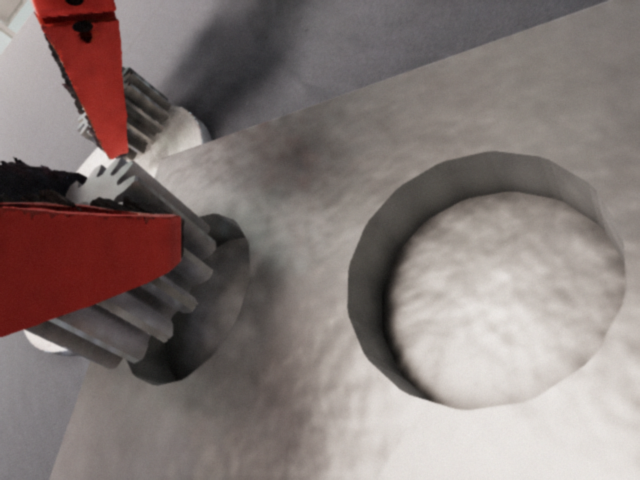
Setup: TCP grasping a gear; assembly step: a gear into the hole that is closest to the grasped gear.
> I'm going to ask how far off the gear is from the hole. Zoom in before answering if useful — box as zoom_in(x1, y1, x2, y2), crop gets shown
zoom_in(0, 170, 310, 480)
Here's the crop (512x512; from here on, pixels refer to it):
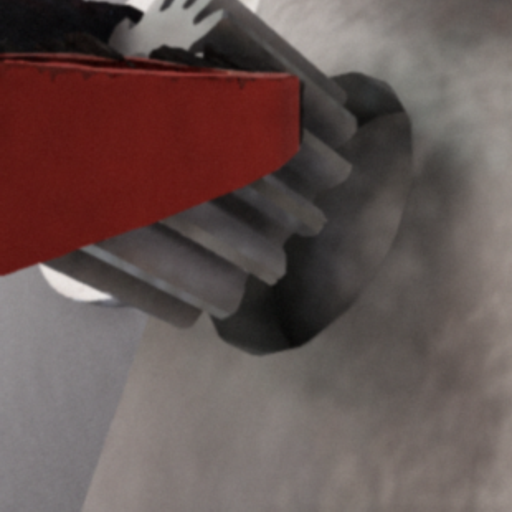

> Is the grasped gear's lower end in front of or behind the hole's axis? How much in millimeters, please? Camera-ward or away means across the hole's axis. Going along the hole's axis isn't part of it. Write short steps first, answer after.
Leading end at (250, 195), hole at (300, 203)
Gap along the axis ≈ 7.4 mm
Pushed straight in, it lands at (288, 211)
Its miss has a component of 6.9 px away from the viewer
Scale that way ≈ 3.7 px/mm
Offset = 6.9 / 3.7 = 1.9 mm
Answer: 1.9 mm behind

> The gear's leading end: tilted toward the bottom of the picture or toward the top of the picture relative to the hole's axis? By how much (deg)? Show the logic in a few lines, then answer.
Leading end at (250, 195)
10 mm back along its center line: (198, 161)
If it were straight, that would be at (193, 171)
The difference has a component of 11.1 px toward the top of the picture
At about 7.2 px/mm, that's 11.1 / 7.2 = 1.5 mm
Its tail end leans asin(1.5 / 10) = 9° that way, so its leading end points toward the bottom of the picture
Answer: 9° down

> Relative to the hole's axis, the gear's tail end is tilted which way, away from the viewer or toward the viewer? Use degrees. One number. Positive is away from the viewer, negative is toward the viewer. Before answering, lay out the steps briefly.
If it were straight, the gear would be seen about 58° from end-on
It's seen about 61° from end-on
Its tail end leans 61 - 58 = 3° away from the viewer, so its leading end points toward the viewer
Answer: 3
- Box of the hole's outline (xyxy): [202, 74, 412, 354]
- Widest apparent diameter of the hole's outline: 305 px
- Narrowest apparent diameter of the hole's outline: 176 px
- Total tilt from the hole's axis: 9°
